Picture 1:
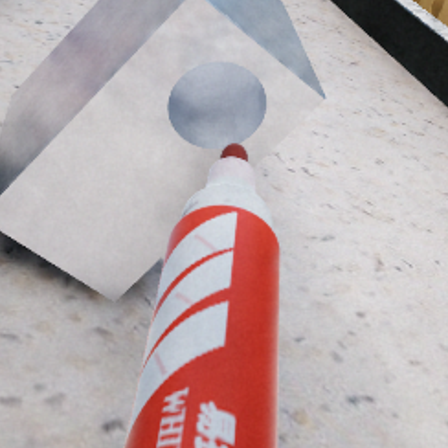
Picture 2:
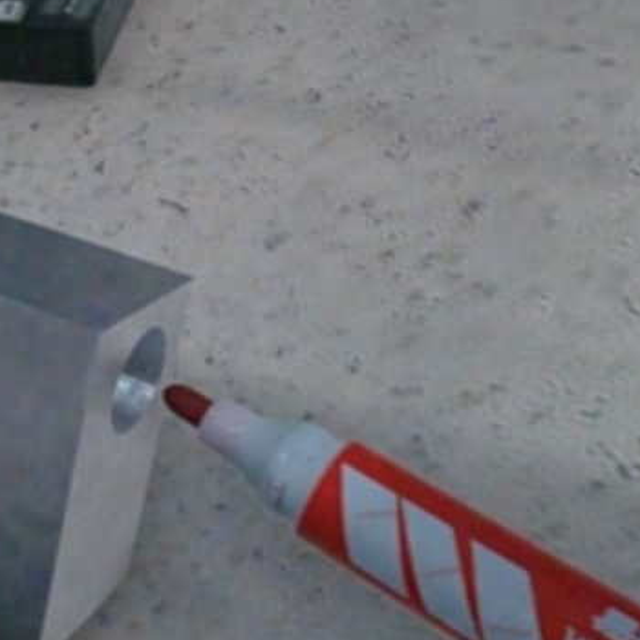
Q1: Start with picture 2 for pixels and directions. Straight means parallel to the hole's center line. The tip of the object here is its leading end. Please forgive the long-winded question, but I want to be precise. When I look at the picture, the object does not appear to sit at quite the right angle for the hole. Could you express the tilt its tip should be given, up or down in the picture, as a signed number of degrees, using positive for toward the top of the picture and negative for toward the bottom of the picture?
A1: -9°
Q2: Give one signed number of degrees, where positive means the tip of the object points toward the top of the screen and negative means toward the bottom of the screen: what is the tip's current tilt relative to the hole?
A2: 9
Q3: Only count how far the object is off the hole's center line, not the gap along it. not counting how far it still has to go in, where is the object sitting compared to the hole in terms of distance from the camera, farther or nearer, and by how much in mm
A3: farther, 7.7 mm
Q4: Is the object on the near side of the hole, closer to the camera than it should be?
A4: No
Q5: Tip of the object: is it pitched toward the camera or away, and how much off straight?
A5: Away, 4°
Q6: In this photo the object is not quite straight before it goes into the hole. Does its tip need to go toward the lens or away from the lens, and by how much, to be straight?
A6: Toward the lens, 4°
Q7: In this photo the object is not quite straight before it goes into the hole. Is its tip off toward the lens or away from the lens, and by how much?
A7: Away from the lens, 4°
